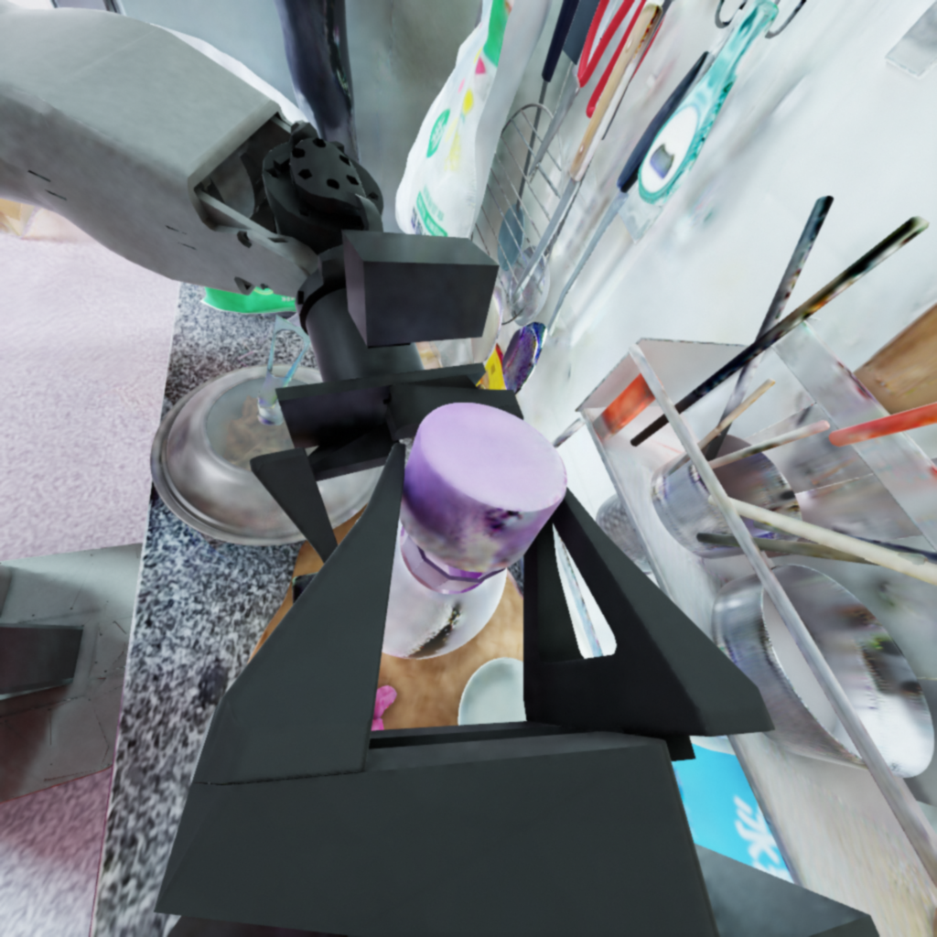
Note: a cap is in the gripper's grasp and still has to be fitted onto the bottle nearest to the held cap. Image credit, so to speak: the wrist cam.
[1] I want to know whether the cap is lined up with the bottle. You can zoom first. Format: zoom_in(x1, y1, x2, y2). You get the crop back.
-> zoom_in(290, 410, 560, 680)
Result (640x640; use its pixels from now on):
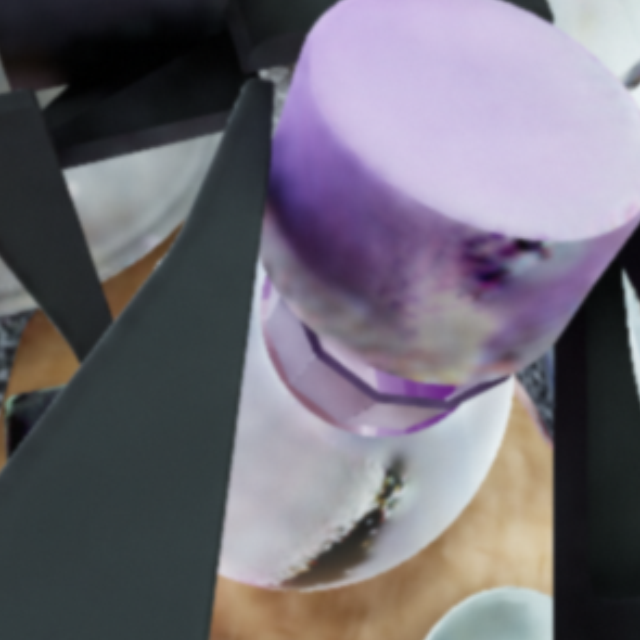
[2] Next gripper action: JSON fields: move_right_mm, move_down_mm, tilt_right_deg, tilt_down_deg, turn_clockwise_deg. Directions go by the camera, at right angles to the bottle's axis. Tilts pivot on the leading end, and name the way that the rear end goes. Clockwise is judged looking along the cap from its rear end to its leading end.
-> {"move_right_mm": 3.7, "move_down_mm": 2.1, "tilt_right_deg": -3, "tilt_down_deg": 19, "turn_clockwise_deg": 0}
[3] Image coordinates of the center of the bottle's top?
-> [421, 270]
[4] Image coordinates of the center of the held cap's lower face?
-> [419, 230]
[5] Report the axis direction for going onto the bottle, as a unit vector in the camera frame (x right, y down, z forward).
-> [-0.29, 0.44, 0.85]
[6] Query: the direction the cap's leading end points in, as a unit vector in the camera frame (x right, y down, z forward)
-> [-0.32, 0.69, 0.65]
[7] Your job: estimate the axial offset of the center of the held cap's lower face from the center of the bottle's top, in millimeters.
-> 11.4
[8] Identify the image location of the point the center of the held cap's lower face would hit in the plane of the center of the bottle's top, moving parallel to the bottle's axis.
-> [399, 255]
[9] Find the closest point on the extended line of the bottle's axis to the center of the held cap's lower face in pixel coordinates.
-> [444, 247]
